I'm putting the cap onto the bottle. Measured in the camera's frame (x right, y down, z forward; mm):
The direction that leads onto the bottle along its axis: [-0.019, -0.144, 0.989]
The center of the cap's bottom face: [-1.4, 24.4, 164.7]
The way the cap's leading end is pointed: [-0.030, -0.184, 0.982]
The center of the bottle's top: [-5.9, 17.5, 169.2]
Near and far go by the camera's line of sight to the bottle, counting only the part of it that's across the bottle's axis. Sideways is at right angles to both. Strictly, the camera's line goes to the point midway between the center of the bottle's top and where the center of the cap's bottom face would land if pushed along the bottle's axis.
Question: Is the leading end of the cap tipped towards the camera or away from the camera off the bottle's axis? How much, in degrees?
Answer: Towards, 2 deg

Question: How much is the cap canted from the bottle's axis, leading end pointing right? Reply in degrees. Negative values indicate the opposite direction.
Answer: -1

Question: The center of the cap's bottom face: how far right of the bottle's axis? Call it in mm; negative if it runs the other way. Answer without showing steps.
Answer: 4.5

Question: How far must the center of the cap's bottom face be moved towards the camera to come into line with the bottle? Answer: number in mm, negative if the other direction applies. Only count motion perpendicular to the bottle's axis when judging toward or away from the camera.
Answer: 6.1
